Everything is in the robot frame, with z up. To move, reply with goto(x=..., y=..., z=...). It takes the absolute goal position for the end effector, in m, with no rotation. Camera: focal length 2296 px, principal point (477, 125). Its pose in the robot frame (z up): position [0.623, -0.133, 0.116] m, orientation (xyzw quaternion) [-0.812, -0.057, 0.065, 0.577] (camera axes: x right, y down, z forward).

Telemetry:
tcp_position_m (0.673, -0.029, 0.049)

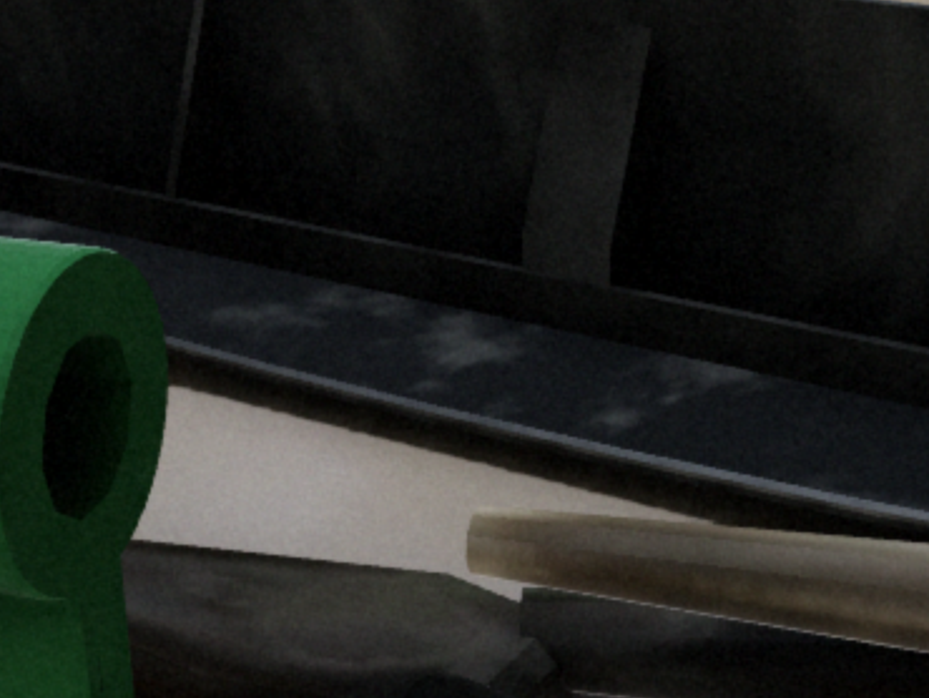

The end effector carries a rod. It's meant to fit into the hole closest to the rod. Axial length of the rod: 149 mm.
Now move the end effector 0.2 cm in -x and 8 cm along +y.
goto(x=0.671, y=0.051, z=0.049)
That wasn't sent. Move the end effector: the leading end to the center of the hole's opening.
goto(x=0.648, y=-0.024, z=0.053)
